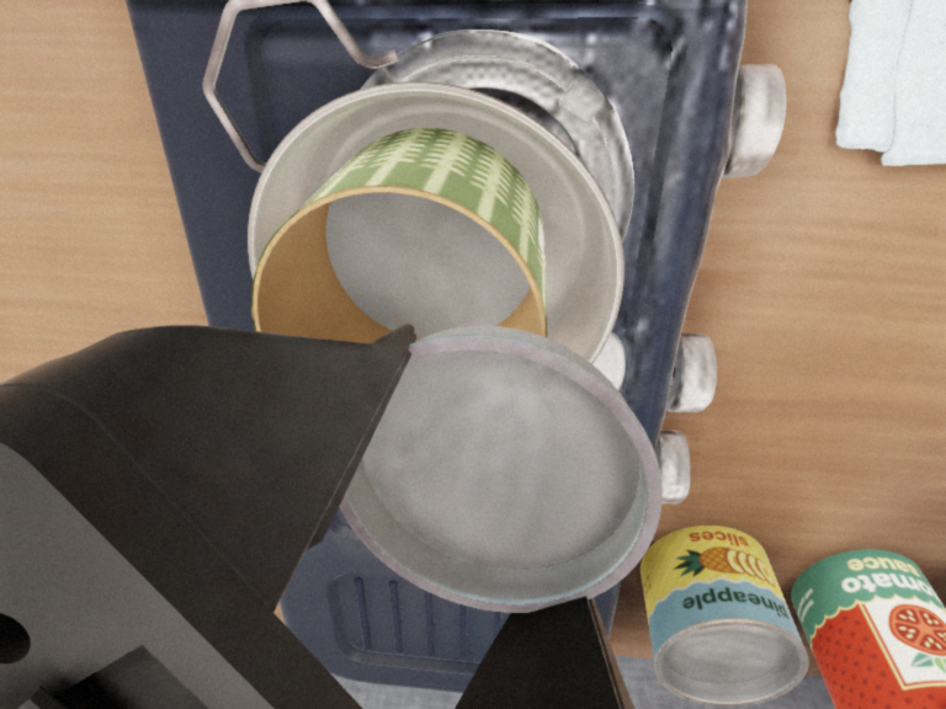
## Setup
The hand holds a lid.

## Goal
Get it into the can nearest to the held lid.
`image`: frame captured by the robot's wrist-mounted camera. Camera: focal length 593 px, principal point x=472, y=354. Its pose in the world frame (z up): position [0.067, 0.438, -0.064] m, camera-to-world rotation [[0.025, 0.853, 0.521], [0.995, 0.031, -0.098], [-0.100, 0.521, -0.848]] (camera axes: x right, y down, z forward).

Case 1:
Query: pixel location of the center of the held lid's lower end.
x=495, y=457

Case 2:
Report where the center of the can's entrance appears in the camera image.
x=397, y=333

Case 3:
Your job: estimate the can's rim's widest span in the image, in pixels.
288

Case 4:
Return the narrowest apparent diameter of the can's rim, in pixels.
242

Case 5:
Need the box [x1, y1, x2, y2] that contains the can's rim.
[258, 192, 541, 444]

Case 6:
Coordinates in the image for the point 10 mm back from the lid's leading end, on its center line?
x=485, y=487

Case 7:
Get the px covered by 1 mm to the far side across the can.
4.0

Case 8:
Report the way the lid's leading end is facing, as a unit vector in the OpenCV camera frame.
[0.21, -0.43, 0.88]

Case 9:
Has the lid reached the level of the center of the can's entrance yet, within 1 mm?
No

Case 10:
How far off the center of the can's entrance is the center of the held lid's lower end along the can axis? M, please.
0.015 m

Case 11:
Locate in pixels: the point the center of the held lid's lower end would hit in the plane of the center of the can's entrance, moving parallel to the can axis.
x=499, y=412

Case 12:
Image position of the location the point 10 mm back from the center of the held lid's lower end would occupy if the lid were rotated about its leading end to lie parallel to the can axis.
x=491, y=492

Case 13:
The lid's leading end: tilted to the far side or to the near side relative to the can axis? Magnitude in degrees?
4° to the far side

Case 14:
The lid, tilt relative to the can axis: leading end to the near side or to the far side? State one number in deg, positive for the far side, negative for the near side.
4

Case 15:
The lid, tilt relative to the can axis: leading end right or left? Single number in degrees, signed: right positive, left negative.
8

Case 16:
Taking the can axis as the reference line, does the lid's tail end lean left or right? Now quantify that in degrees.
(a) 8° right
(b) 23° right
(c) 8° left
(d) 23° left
c

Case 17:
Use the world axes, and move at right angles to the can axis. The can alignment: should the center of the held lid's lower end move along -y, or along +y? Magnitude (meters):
0.022 m -y

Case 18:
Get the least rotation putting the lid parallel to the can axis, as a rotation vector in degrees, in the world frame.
[-6, 5, 0]

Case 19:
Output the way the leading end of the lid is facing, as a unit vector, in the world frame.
[0.09, 0.11, -0.99]

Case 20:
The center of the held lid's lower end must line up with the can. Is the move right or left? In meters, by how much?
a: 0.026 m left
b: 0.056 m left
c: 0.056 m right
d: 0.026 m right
a

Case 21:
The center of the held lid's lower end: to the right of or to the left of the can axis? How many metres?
0.026 m right

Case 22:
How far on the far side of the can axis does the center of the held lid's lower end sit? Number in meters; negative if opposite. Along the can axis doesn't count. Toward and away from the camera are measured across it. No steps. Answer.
0.014

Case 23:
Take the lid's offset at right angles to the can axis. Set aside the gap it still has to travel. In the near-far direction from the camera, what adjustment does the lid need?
Move it nearer the camera.
